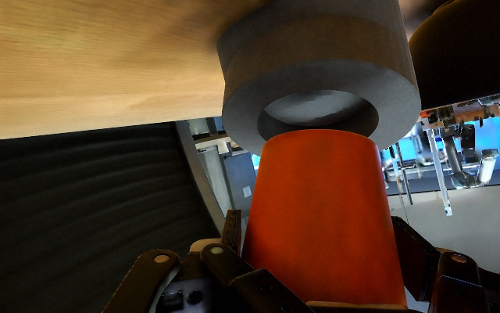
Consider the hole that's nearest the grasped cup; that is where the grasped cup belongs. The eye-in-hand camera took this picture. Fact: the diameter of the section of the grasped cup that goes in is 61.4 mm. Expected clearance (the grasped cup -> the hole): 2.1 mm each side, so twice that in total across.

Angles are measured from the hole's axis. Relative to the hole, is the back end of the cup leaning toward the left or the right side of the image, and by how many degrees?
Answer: Toward the left side, 3 degrees
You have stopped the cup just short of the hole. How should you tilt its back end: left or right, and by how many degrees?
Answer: Right, 3°
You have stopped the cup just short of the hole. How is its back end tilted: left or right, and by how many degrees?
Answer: Left, 3°
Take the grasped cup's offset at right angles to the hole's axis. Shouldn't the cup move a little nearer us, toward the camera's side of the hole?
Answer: No
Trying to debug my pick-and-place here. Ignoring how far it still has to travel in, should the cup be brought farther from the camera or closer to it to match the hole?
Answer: Farther
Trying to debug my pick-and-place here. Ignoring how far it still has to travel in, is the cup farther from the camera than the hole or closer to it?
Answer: Closer
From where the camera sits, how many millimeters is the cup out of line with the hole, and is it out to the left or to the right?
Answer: 1.0 mm, to the right
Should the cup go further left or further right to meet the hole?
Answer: left
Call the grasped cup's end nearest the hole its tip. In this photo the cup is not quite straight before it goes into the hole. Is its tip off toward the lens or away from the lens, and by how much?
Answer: Toward the lens, 11°
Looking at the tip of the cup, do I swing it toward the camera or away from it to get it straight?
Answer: Away
